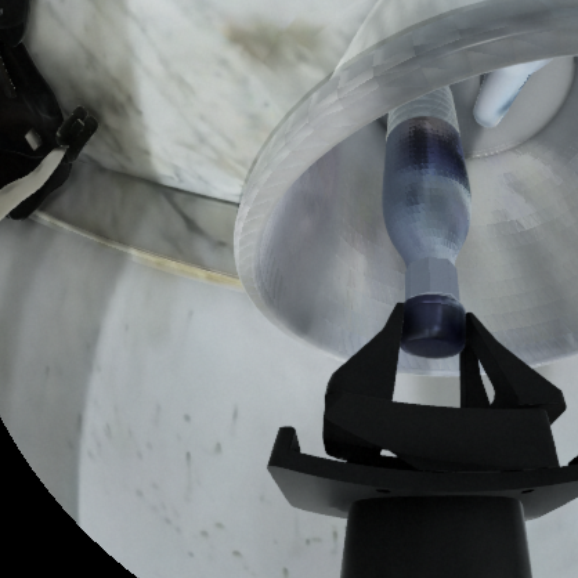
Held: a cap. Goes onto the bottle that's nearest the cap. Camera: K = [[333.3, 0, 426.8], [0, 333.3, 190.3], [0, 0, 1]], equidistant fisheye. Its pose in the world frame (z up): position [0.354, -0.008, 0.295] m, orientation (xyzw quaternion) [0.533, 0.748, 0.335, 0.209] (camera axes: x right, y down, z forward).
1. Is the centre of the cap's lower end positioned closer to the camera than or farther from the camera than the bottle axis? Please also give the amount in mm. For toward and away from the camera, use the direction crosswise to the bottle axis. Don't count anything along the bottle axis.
0.1 mm farther
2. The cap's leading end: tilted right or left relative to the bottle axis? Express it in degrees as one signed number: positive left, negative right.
-6
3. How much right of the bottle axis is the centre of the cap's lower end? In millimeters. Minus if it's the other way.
+0.2
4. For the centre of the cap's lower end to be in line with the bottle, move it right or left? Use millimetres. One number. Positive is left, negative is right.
+0.2
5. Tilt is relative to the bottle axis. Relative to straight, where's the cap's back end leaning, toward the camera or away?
It's leaning toward the camera.
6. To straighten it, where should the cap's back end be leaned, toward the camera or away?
It should be leaned away from the camera.
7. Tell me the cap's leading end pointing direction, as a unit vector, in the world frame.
[0.07, 0.14, -0.99]
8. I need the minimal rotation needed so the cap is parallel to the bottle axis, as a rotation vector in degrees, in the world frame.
[-8, 4, 0]
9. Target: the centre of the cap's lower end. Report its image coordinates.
[433, 308]
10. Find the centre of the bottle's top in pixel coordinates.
[432, 303]
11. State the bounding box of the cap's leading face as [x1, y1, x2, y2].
[402, 291, 464, 322]
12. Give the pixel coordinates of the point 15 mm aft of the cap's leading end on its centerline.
[431, 333]
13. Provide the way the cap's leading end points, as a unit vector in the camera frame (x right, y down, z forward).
[0.06, -0.64, 0.77]
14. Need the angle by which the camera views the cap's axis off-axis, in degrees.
60
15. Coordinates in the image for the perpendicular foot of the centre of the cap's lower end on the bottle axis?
[432, 308]
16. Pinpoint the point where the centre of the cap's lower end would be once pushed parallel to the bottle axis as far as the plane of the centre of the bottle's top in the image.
[432, 303]
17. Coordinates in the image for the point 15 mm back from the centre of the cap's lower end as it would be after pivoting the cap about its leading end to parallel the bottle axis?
[434, 334]
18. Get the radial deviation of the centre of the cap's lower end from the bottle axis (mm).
0.2
